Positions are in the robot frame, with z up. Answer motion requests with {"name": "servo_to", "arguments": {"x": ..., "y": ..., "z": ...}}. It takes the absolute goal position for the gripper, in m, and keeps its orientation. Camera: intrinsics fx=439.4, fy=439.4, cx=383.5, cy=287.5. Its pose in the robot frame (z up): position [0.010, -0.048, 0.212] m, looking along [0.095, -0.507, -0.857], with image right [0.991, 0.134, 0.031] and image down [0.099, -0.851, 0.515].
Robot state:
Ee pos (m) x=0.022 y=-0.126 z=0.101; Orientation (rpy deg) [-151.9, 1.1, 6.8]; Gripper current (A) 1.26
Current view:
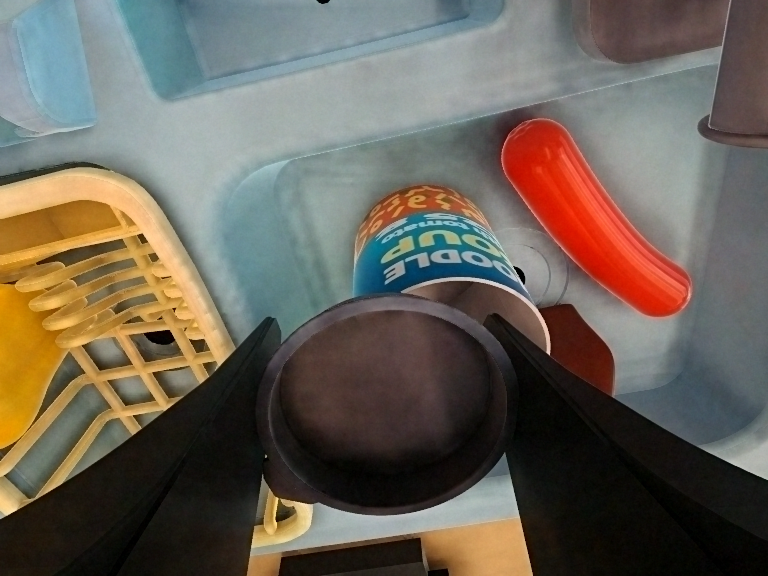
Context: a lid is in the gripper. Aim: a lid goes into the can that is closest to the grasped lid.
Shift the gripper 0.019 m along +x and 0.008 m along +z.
{"name": "servo_to", "arguments": {"x": 0.041, "y": -0.126, "z": 0.109}}

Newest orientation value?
[-151.9, 1.1, 6.8]

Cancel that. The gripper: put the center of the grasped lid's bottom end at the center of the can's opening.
{"name": "servo_to", "arguments": {"x": 0.042, "y": -0.127, "z": 0.086}}
